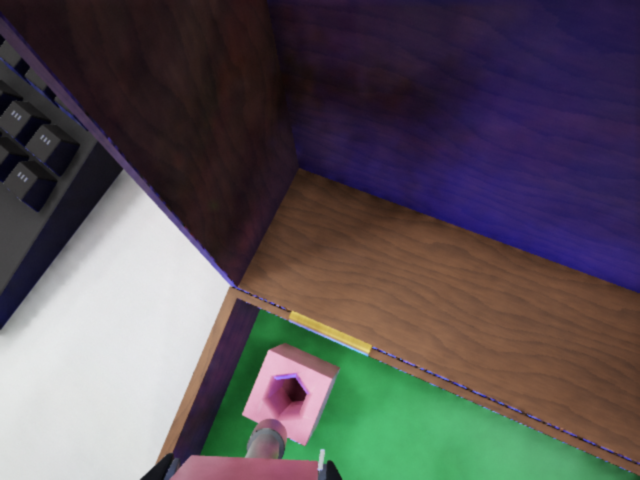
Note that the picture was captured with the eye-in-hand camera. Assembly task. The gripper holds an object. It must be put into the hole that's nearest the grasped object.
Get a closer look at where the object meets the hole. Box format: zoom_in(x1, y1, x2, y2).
zoom_in(200, 320, 360, 480)
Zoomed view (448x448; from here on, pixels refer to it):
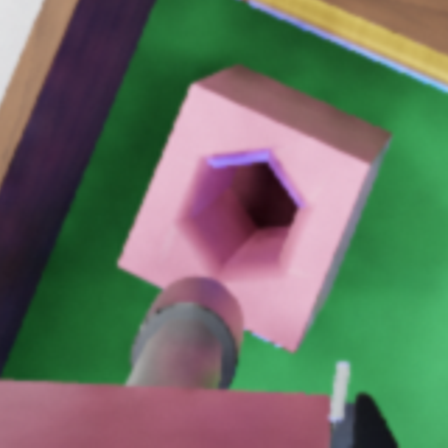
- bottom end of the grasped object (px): (195, 326)
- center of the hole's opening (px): (242, 216)
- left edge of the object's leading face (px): (146, 326)
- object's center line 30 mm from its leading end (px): (166, 406)
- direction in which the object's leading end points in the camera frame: [-0.02, 0.18, 0.98]
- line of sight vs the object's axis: 14.0 deg
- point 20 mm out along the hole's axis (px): (202, 254)
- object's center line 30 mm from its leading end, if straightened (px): (110, 424)
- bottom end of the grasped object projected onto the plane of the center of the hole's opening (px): (229, 287)
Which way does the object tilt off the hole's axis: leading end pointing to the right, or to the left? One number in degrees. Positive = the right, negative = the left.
-10.1
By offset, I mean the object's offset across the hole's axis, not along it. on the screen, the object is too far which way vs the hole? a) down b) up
a
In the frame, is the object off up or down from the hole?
down
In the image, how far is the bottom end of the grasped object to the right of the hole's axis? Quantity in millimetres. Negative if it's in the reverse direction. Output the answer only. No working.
-1.6
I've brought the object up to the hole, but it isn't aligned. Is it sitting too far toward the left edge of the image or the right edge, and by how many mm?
The left edge, 1.6 mm
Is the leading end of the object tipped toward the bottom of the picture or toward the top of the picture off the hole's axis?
down
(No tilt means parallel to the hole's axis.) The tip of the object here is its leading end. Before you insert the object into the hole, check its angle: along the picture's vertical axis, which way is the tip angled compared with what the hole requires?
Down
